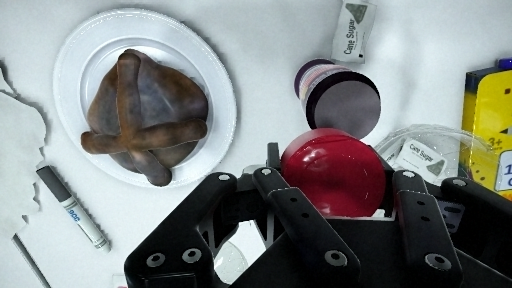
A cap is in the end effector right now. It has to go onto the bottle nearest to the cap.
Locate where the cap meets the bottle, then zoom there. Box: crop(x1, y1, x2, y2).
crop(230, 30, 440, 240)
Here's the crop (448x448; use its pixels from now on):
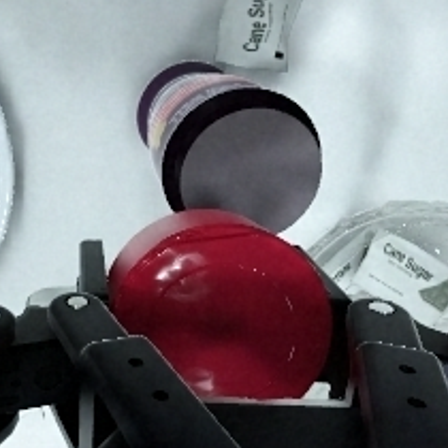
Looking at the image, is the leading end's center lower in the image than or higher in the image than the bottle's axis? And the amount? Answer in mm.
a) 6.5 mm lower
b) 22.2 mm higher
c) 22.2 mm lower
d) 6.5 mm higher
c
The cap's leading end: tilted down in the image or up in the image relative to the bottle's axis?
Down
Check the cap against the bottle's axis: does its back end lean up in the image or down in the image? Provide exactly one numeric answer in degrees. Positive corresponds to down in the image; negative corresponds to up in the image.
-11
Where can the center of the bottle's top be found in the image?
[250, 178]
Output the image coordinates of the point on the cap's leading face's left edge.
[102, 303]
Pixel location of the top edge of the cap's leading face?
[204, 208]
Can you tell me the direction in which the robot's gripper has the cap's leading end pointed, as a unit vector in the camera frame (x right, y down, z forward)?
[0.03, -0.20, 0.98]
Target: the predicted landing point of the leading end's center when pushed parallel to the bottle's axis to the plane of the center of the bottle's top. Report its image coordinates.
[175, 245]
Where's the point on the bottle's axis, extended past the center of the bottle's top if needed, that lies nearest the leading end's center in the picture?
[295, 224]
